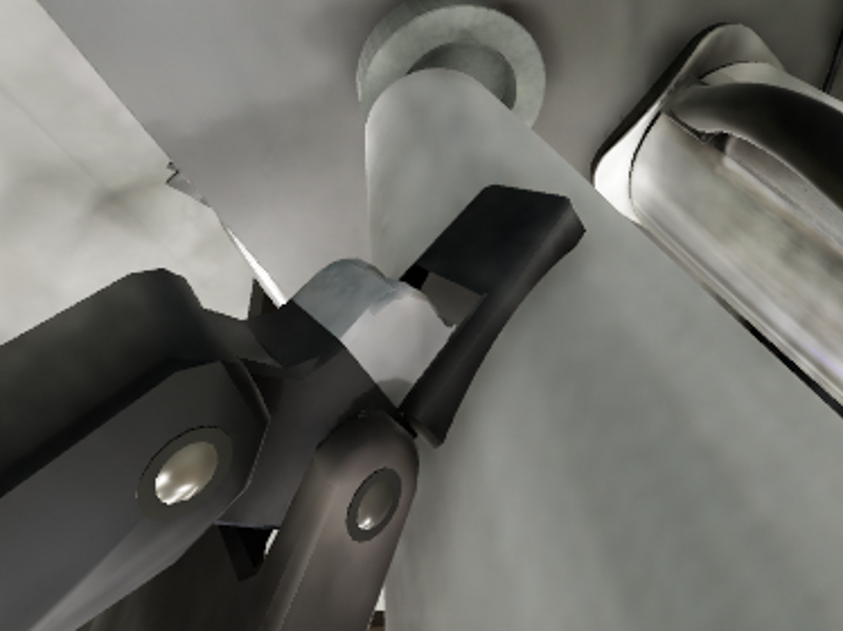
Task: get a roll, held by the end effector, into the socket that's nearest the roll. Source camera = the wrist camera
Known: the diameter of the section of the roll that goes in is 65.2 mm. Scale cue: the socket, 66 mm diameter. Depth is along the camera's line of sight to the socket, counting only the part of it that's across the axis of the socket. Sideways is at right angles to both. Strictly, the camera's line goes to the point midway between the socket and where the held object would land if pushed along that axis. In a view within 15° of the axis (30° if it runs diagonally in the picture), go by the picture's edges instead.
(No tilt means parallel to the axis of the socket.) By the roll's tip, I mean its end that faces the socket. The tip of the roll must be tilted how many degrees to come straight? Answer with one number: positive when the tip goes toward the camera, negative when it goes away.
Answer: +11°
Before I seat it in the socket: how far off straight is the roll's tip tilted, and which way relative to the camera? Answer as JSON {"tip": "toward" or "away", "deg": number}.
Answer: {"tip": "away", "deg": 11}
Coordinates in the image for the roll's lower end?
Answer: (435, 133)
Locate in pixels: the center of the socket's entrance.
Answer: (459, 99)
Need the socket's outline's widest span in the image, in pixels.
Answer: 123
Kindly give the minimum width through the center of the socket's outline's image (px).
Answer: 105
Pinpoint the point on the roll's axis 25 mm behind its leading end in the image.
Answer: (444, 154)
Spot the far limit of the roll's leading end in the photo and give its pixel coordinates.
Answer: (464, 185)
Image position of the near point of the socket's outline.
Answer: (434, 47)
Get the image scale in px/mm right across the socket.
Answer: 1.9
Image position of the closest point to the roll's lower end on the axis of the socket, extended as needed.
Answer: (473, 121)
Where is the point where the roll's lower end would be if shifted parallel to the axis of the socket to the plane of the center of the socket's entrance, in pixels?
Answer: (425, 110)
